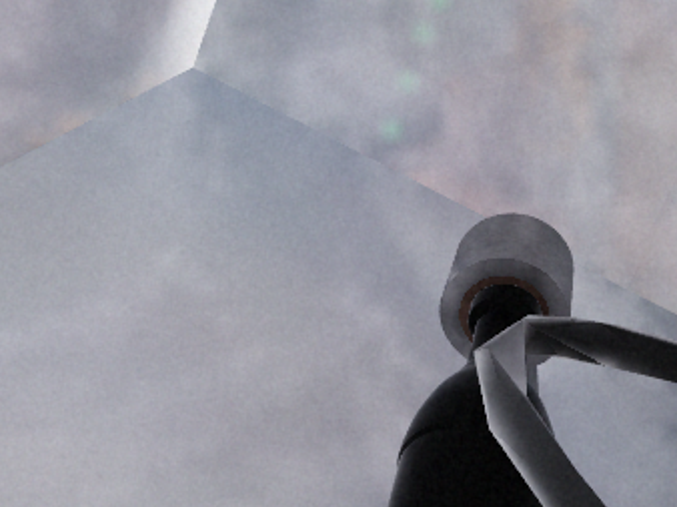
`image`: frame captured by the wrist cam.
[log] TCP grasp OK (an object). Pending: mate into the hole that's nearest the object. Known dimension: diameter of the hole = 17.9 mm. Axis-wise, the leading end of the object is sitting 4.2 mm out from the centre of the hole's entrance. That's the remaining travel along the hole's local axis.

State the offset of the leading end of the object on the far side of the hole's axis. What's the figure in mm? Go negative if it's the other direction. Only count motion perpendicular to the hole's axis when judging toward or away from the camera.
-4.5

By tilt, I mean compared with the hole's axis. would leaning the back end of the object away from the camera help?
no

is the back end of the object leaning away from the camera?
yes

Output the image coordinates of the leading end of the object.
[506, 309]

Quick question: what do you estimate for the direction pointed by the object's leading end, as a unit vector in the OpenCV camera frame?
[0.14, -0.59, 0.80]

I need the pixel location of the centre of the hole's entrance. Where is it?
[504, 316]

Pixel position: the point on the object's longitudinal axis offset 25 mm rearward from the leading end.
[493, 384]

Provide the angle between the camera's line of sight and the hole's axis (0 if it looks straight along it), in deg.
29.4

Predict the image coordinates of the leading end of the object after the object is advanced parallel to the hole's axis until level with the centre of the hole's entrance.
[508, 300]

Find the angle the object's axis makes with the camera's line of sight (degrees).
41.7
